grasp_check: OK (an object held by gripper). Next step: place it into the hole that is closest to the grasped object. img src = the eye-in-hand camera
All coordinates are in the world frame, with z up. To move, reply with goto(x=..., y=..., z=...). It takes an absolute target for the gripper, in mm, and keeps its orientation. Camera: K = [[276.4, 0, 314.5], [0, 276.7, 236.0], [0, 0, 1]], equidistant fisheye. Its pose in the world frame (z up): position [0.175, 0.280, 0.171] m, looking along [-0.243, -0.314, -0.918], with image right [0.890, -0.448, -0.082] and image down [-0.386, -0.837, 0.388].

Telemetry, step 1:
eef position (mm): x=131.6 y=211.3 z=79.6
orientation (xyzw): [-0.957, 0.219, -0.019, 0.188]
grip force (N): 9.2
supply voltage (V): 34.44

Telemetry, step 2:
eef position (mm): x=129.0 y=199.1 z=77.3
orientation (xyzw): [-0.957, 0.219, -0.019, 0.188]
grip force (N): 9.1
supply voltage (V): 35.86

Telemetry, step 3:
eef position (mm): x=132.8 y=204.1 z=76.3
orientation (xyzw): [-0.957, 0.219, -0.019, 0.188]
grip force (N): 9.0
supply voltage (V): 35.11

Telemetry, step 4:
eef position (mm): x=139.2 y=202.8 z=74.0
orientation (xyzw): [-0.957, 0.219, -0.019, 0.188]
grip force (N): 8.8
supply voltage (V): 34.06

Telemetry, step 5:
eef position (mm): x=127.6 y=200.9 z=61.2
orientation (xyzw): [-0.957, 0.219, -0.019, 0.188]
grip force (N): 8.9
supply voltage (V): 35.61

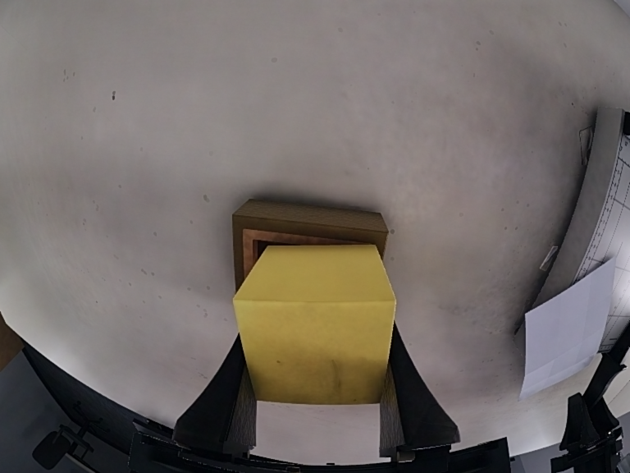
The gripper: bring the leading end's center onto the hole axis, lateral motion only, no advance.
goto(x=116.0, y=205.0, z=61.2)
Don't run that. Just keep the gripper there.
goto(x=127.6, y=200.9, z=61.2)
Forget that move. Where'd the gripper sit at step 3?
x=132.8 y=204.1 z=76.3
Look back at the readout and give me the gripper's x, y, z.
x=127.6 y=200.9 z=61.2
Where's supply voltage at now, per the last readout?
35.61 V
